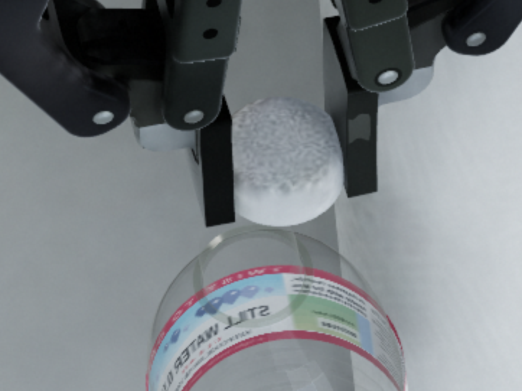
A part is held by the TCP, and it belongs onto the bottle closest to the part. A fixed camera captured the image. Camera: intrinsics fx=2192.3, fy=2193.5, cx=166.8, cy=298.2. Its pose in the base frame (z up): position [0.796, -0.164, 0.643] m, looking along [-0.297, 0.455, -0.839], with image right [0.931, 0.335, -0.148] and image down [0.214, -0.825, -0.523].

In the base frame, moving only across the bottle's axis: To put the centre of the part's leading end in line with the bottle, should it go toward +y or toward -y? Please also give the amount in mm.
-y, 12 mm
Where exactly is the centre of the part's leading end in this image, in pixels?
(280, 175)
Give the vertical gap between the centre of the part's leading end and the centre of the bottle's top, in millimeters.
15 mm
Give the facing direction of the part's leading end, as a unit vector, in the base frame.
[-0.08, -0.05, -1.00]
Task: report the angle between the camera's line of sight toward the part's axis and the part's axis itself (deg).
36.3 degrees
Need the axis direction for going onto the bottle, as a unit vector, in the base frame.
[0.00, 0.00, -1.00]
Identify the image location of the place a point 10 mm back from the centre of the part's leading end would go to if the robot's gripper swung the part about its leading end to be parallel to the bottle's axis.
(275, 148)
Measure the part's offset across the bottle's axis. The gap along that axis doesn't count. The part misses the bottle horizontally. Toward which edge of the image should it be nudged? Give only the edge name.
left
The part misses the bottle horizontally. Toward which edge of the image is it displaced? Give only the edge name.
right
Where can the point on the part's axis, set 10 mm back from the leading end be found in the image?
(279, 147)
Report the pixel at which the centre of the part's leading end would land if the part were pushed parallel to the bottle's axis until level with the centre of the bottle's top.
(287, 211)
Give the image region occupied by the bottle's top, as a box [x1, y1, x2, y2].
[198, 209, 296, 292]
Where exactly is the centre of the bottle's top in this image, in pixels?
(247, 250)
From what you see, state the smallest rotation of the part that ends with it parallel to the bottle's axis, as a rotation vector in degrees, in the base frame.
[3, -4, 0]
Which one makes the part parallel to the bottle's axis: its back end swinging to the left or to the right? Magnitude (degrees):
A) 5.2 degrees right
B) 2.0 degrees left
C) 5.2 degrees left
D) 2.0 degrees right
C
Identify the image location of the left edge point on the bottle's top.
(198, 259)
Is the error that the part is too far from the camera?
Yes
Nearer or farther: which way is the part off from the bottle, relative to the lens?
Farther
